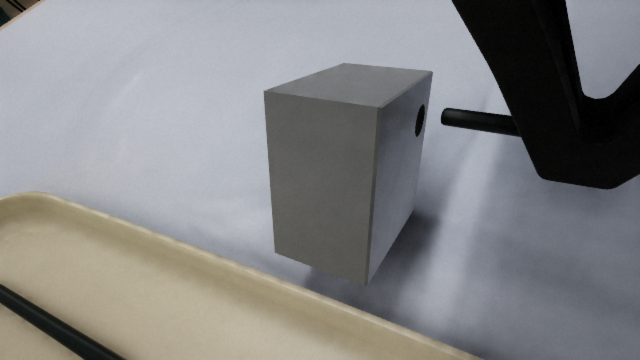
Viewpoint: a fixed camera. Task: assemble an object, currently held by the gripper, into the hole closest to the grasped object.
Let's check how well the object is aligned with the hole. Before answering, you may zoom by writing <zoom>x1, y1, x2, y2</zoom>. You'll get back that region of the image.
<zoom>390, 40, 490, 140</zoom>
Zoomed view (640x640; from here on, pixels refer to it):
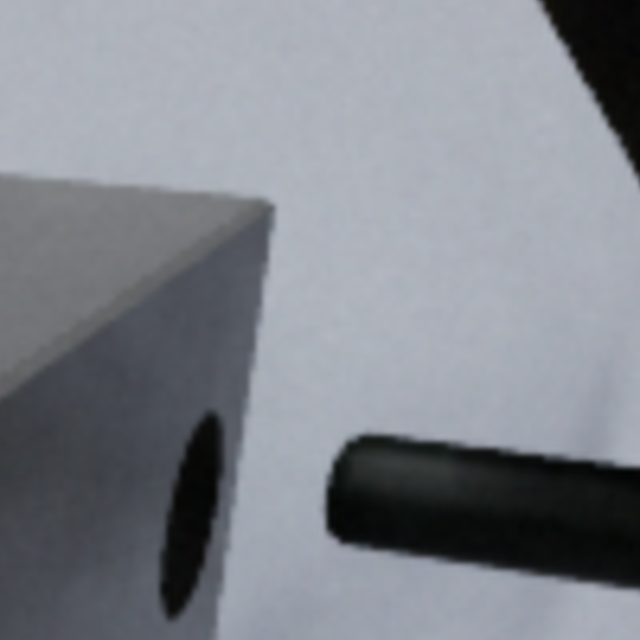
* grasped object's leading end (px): (332, 486)
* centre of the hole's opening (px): (192, 516)
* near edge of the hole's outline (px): (168, 514)
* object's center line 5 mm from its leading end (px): (467, 505)
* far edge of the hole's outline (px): (214, 519)
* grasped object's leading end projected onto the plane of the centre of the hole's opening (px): (194, 466)
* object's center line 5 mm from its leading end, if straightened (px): (467, 505)

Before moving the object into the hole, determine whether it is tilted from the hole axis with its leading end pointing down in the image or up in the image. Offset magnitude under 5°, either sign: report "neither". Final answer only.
neither

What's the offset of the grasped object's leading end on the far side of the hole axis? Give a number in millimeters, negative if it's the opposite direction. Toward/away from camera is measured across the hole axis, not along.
-1.5

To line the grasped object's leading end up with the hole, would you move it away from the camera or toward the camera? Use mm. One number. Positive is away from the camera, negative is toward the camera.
1.5
